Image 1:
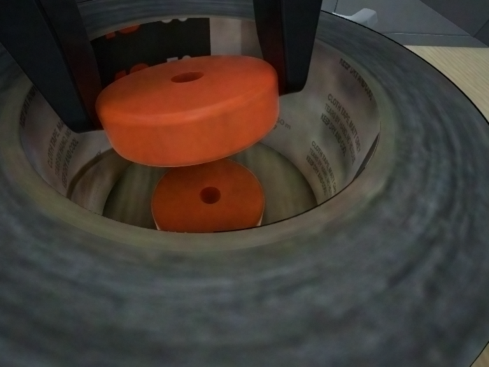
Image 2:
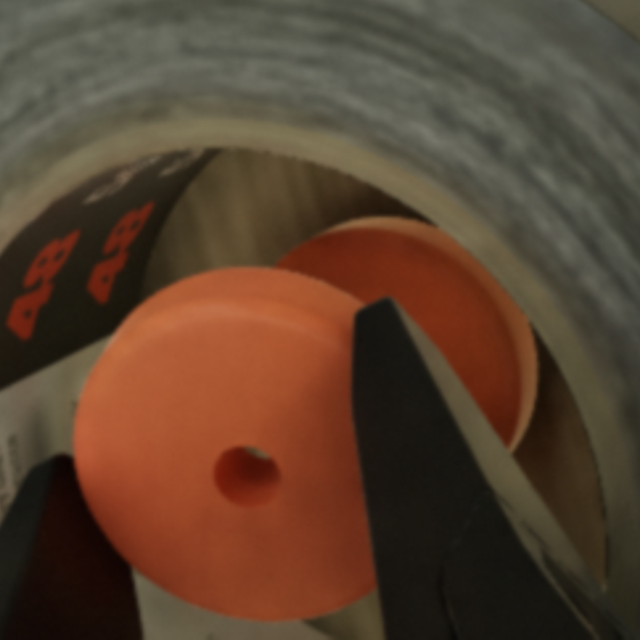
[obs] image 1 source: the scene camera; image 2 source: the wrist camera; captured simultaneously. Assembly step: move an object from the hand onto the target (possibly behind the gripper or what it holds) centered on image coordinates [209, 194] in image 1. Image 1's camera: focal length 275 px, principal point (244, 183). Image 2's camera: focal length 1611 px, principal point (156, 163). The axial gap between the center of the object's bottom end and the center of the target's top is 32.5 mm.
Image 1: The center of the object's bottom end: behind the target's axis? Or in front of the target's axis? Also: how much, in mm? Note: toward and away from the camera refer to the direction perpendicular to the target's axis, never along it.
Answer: In front, 3.8 mm
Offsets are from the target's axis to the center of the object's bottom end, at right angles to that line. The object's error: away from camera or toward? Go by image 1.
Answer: Toward the camera.
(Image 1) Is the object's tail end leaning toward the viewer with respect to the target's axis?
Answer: No
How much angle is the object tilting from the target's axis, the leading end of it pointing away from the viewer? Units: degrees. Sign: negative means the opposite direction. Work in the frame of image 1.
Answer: -14
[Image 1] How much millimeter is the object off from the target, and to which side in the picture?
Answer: 1.8 mm to the left
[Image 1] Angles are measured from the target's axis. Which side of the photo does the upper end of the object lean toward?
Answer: The left.
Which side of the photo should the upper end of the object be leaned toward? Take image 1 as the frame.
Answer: The right.
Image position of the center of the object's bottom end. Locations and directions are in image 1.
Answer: (197, 122)
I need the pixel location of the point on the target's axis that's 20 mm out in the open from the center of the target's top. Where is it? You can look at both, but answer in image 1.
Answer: (206, 150)
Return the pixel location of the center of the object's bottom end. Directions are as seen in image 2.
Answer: (263, 423)
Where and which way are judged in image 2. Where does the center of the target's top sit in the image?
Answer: (371, 376)
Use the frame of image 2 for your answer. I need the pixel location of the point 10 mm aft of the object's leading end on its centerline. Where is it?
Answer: (245, 470)
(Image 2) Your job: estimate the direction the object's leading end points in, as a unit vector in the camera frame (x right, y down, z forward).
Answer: [0.25, -0.33, 0.91]
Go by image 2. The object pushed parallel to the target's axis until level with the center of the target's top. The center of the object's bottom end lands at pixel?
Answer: (372, 344)
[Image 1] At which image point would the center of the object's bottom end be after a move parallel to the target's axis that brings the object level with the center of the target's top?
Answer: (204, 204)
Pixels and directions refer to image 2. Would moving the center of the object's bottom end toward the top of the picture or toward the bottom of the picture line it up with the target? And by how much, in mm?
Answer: Down, 4.2 mm
